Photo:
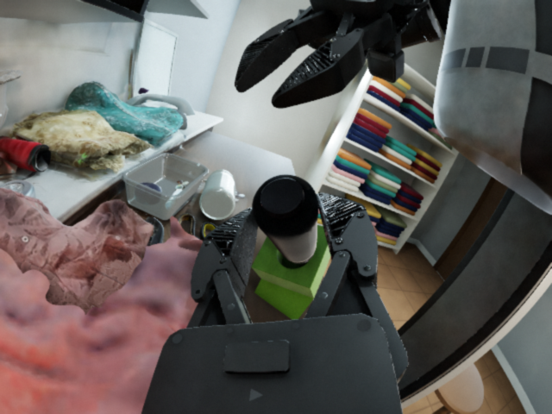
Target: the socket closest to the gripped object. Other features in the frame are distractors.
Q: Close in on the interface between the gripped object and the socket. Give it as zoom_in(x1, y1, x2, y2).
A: zoom_in(180, 160, 340, 320)
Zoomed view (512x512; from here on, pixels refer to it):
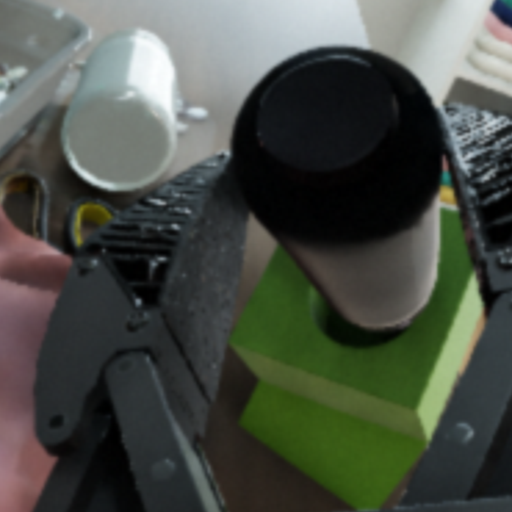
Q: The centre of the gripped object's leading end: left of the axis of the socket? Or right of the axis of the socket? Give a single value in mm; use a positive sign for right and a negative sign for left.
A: 6.8
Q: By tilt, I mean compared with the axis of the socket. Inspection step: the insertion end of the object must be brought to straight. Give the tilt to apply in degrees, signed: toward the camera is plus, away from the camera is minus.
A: 11°
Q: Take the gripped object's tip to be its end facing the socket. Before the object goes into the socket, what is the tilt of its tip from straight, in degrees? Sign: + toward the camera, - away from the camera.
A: -11°
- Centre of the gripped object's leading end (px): (381, 283)
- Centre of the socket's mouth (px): (365, 293)
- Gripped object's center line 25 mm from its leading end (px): (375, 262)
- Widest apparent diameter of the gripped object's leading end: 102 px
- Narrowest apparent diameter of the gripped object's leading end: 97 px
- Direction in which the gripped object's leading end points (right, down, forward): [0.18, 0.43, 0.88]
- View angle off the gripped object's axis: 17°
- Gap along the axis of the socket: 5.0 mm
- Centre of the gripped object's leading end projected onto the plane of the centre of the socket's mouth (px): (383, 289)
